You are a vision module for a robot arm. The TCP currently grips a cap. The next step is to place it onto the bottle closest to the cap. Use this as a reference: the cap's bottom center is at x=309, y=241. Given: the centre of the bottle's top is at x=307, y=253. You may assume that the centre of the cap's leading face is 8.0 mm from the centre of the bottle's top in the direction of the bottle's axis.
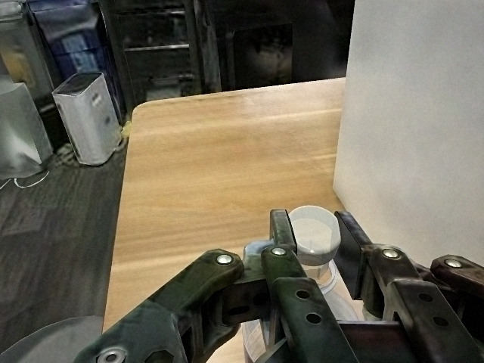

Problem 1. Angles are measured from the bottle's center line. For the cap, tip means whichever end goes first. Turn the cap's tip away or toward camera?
toward
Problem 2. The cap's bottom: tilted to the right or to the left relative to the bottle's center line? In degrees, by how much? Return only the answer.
Left, 6.2 degrees
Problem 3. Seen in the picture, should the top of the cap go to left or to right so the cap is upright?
left
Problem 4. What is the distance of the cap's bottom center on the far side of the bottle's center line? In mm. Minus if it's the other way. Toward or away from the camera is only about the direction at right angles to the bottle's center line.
0
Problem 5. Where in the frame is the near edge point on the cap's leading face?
x=306, y=265
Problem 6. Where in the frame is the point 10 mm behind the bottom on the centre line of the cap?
x=313, y=228
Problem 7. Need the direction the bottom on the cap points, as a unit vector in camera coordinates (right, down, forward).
[-0.02, 0.66, 0.75]
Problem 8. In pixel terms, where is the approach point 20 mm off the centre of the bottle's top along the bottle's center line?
x=310, y=221
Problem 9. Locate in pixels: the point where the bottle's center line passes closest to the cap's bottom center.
x=308, y=241
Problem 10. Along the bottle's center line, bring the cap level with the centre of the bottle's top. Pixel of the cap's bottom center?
x=308, y=253
